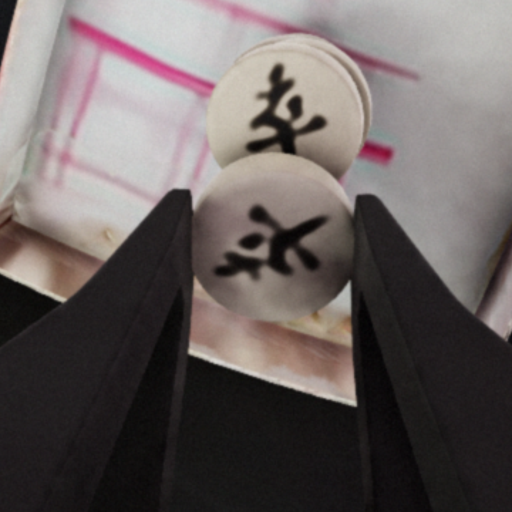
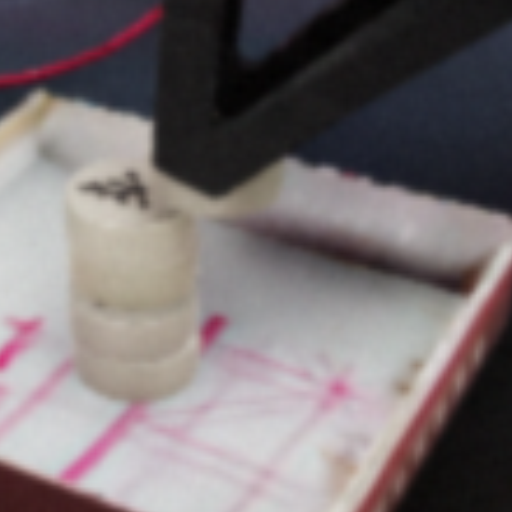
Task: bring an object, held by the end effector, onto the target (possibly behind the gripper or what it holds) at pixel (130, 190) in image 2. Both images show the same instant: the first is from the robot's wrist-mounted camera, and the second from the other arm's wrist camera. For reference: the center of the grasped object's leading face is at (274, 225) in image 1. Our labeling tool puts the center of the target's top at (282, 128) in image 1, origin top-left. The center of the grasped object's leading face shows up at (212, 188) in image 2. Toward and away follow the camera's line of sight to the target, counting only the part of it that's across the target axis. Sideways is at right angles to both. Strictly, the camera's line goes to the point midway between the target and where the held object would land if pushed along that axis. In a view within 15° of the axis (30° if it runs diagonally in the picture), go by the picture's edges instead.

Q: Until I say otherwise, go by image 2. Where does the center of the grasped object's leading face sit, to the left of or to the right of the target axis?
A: Right
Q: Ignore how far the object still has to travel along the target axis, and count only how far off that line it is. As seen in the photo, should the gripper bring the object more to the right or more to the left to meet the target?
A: It should bring it more to the left.
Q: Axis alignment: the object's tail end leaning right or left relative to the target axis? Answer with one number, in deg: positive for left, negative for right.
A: -1
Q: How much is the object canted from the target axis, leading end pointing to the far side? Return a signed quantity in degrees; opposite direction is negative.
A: -6
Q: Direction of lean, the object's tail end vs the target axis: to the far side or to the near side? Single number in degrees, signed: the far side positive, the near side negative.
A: +6
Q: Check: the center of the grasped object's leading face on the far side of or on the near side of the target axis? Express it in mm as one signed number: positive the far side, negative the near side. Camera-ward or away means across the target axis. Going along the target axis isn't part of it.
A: -3.3
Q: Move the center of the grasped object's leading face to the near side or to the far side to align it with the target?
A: Far side
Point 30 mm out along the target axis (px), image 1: (253, 185)
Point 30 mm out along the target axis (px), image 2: (133, 54)
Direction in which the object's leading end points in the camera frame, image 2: [-0.01, 0.90, 0.43]
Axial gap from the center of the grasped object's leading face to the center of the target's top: 3.0 mm
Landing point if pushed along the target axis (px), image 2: (212, 201)
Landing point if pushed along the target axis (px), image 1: (276, 218)
